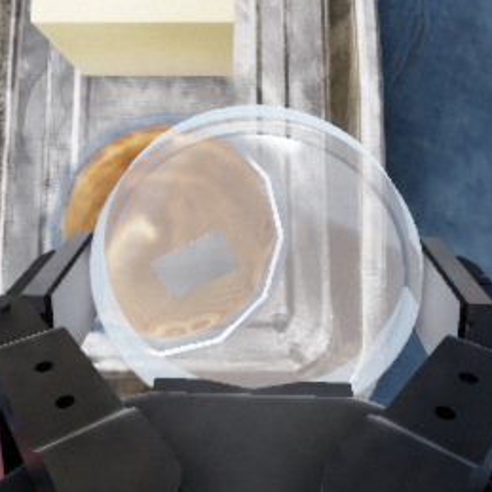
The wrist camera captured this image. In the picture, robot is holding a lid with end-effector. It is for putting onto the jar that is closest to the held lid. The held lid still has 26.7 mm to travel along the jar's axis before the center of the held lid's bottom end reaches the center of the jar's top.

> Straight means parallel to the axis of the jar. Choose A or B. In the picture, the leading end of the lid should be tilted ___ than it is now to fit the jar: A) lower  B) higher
A
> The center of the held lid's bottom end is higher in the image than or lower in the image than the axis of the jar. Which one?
lower
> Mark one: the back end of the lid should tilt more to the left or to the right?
right
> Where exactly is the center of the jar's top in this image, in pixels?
(165, 233)
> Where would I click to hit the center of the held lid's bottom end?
(254, 255)
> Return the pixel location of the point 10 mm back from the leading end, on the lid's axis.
(253, 272)
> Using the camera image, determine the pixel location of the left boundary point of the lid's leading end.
(104, 250)
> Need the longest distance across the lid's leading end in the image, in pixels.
305
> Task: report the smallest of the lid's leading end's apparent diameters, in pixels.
282
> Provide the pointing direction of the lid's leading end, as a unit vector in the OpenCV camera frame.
[0.06, -0.21, 0.97]
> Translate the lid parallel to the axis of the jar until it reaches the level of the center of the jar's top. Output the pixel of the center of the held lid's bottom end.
(248, 249)
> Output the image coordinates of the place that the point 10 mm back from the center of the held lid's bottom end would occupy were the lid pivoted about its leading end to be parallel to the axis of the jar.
(256, 258)
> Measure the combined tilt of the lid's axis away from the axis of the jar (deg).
21
